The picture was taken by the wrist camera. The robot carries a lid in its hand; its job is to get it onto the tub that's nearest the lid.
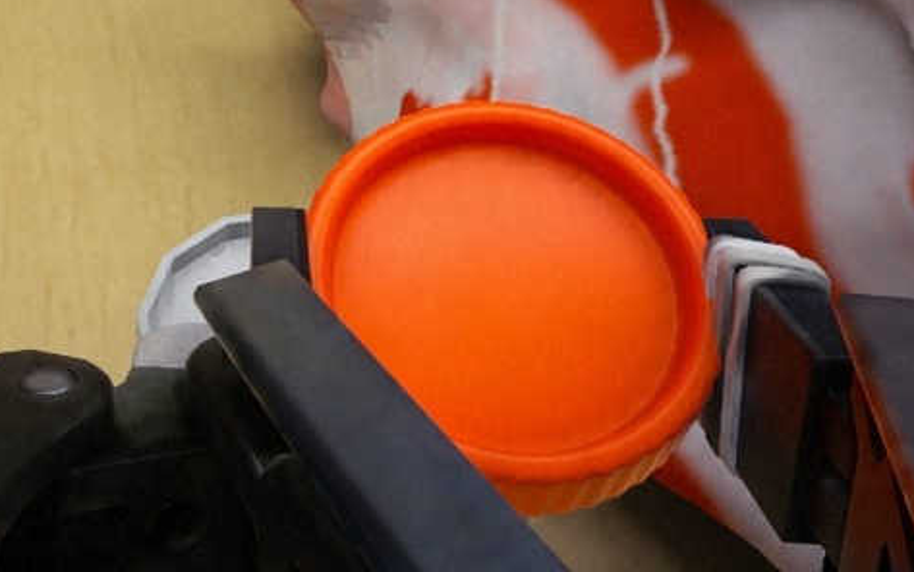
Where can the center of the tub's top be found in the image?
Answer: (296, 330)
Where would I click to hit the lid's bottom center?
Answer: (495, 310)
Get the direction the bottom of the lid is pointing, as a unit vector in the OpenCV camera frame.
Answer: [0.03, 0.56, 0.83]
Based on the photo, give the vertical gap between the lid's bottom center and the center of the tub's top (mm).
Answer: 23.2
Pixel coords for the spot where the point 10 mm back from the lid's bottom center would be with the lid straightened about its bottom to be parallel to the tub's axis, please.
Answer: (515, 260)
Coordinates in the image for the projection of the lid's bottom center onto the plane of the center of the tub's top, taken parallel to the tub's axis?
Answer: (456, 412)
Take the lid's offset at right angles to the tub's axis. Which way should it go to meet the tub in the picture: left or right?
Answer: Left
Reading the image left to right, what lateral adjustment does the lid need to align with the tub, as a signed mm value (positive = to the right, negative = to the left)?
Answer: -24.1 mm
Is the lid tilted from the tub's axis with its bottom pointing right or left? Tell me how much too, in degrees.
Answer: 1 degree right
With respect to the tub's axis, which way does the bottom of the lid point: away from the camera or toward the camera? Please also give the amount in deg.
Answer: 12 degrees away
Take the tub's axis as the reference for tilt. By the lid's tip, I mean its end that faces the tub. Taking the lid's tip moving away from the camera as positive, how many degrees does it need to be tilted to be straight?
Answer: -12°
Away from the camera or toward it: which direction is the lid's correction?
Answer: Away from the camera.
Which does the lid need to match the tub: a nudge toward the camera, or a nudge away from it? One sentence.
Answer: It needs a nudge away from the camera.
